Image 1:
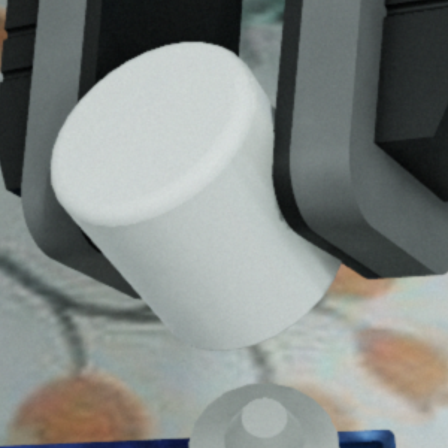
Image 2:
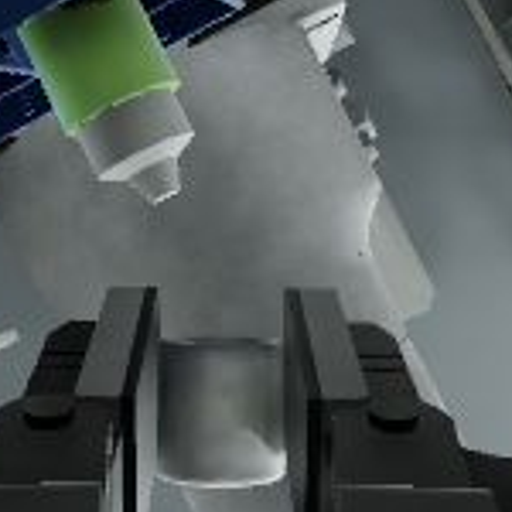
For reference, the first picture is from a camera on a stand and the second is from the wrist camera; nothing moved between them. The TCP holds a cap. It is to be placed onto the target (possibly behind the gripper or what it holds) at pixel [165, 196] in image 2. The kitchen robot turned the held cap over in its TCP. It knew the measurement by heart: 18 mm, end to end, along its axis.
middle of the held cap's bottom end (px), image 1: (251, 265)
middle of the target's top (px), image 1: (264, 417)
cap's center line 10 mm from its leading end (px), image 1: (196, 192)
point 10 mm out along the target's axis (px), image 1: (264, 365)
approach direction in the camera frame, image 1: [-0.05, 0.48, 0.88]
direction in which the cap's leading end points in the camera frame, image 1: [0.40, 0.52, 0.76]
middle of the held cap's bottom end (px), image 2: (220, 340)
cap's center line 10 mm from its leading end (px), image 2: (219, 413)
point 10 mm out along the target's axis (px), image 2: (196, 260)
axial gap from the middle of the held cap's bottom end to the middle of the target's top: 0.021 m
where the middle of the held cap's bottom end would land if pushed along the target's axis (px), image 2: (153, 201)
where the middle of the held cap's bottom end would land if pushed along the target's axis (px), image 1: (253, 389)

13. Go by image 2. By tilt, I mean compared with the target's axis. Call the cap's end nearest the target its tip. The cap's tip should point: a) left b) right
a

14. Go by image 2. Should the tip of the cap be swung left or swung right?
It should be swung left.

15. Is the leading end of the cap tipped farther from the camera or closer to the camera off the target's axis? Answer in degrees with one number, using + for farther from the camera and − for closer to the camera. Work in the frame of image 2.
-1

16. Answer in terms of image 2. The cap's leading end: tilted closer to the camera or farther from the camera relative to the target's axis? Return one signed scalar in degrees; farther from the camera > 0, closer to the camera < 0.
-1

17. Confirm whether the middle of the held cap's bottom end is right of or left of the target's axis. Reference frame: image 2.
left

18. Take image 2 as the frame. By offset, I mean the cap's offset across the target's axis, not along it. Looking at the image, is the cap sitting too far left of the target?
Yes

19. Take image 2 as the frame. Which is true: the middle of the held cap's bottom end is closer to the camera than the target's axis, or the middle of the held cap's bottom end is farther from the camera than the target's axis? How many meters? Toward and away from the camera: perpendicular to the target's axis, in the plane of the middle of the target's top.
0.003 m closer

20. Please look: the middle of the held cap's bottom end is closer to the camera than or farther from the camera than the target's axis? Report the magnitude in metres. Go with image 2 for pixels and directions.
0.003 m closer

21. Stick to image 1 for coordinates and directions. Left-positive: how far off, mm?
1 mm

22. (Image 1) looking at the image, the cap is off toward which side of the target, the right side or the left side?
the left side

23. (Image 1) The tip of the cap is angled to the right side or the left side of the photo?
It is angled to the right side.

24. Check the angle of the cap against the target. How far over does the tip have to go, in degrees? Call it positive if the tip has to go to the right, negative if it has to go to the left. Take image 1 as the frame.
-26°
